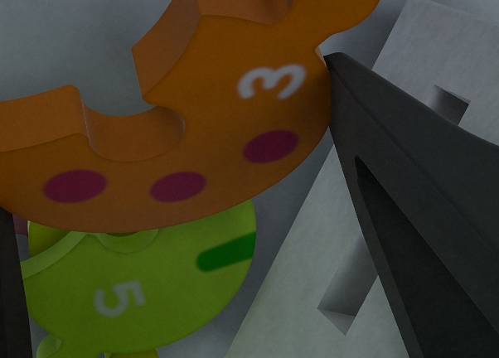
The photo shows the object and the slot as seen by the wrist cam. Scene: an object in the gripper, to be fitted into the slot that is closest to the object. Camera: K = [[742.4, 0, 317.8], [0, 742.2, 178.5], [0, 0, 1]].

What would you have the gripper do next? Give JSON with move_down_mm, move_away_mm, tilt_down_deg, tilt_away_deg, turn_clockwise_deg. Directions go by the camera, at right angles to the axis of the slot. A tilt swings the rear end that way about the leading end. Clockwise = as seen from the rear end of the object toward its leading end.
{"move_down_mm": 0.1, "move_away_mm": 0.1, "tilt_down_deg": 1, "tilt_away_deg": 11, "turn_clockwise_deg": -32}
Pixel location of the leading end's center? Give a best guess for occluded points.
(268, 164)
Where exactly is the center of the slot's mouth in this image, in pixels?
(390, 209)
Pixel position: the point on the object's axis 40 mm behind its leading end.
(65, 82)
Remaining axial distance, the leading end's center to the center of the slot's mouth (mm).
31 mm
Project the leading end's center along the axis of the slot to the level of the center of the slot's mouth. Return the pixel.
(390, 209)
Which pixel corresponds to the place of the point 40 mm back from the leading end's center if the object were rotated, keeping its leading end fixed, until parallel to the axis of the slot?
(36, 79)
